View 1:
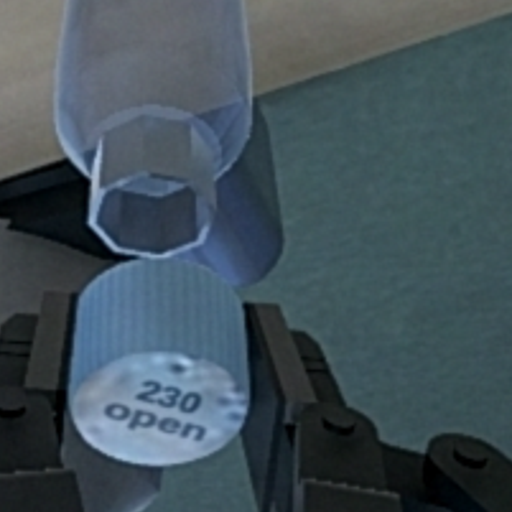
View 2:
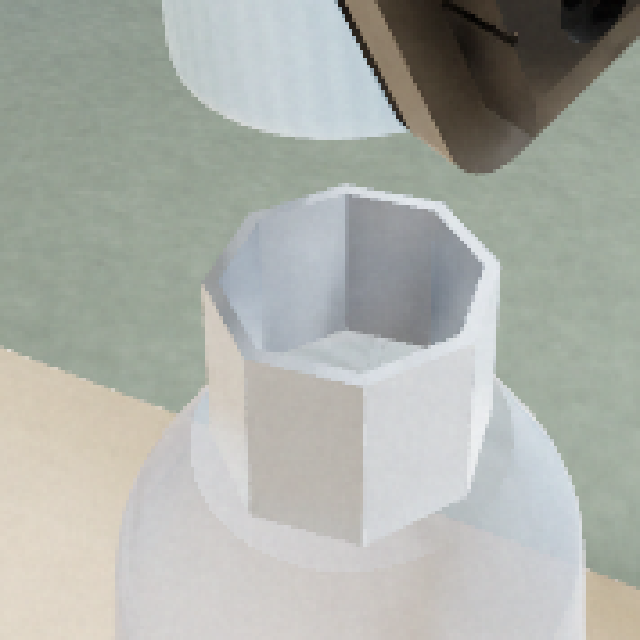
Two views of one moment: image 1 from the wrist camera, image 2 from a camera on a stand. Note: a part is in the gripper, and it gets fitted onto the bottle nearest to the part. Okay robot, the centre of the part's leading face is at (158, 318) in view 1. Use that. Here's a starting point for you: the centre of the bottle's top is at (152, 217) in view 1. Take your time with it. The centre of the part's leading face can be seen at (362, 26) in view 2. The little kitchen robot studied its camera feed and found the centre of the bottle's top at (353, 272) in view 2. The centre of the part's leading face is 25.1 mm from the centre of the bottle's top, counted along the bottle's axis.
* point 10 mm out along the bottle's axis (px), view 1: (151, 252)
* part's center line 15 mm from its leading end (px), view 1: (159, 378)
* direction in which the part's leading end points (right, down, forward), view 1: [-0.02, -0.54, 0.84]
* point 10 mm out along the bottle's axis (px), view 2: (353, 185)
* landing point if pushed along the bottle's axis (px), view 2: (360, 254)
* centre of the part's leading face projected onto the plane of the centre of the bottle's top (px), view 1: (159, 224)

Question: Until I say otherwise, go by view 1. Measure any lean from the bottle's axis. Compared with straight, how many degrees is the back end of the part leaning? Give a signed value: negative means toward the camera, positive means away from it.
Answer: -7°

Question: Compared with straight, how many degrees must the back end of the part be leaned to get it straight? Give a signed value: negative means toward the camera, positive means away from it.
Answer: +7°

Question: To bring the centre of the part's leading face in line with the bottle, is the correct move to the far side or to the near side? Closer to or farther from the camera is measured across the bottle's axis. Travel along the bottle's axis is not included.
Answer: near side
